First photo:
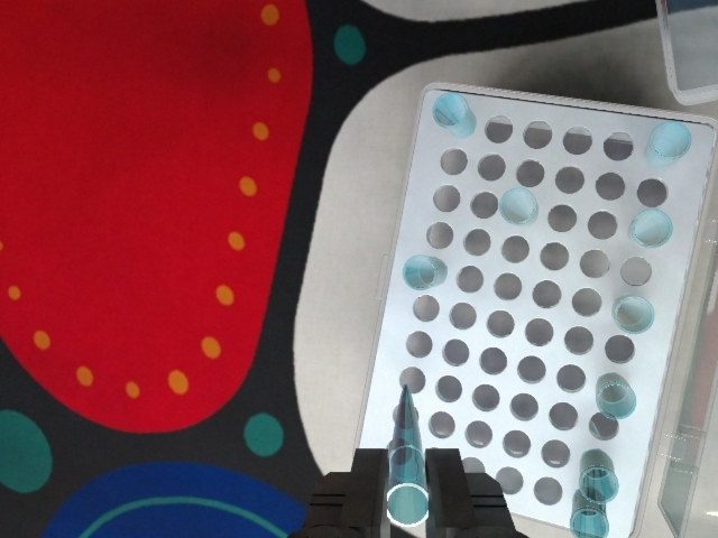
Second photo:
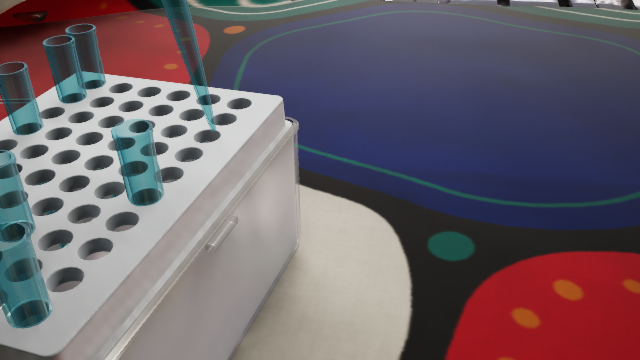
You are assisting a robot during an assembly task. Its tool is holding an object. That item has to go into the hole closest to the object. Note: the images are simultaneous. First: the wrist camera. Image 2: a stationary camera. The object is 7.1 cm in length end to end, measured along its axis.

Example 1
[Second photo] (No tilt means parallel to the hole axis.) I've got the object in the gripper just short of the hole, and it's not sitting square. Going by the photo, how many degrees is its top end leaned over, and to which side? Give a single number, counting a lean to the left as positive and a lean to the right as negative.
8.7°
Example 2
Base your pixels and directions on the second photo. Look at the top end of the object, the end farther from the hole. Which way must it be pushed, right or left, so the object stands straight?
Right
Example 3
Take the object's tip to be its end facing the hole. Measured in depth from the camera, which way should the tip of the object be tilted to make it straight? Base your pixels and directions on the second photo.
Away from the camera
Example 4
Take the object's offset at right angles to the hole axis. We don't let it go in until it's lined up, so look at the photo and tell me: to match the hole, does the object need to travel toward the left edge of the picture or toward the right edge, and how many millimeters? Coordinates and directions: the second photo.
Toward the left edge, 2 mm
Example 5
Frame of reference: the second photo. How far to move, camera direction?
1 mm toward the camera.
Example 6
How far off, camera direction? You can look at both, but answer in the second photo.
1 mm too far from the camera.
